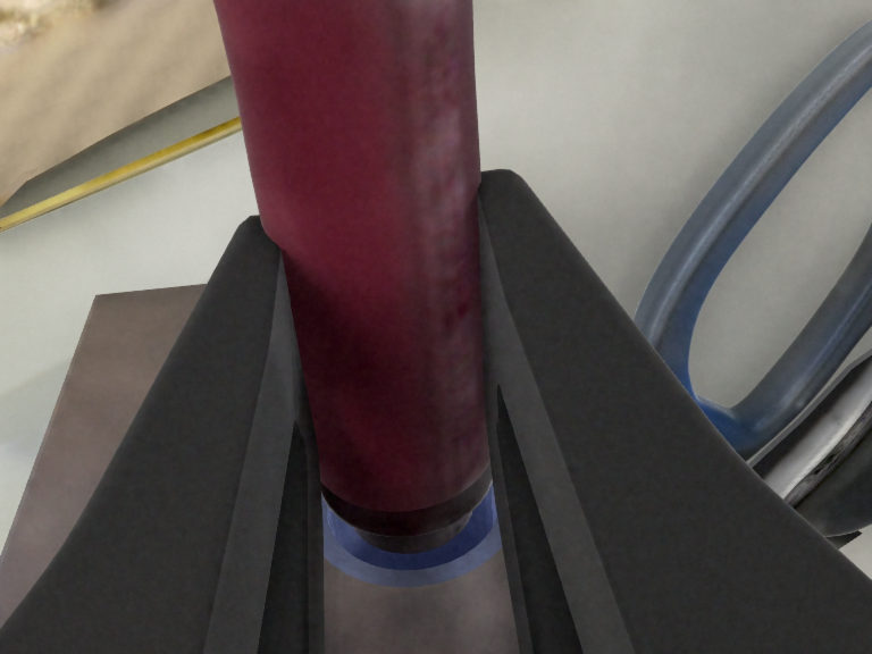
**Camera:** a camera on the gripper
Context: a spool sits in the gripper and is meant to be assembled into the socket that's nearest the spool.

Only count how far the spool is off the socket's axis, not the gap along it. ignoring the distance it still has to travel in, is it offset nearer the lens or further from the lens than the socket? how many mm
nearer the lens, 5.4 mm

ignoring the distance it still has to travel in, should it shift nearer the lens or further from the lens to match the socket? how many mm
further from the lens, 5.4 mm

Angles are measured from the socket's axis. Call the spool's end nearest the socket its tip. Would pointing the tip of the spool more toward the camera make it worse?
No

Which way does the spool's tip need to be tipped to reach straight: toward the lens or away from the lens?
Toward the lens, by 3°.
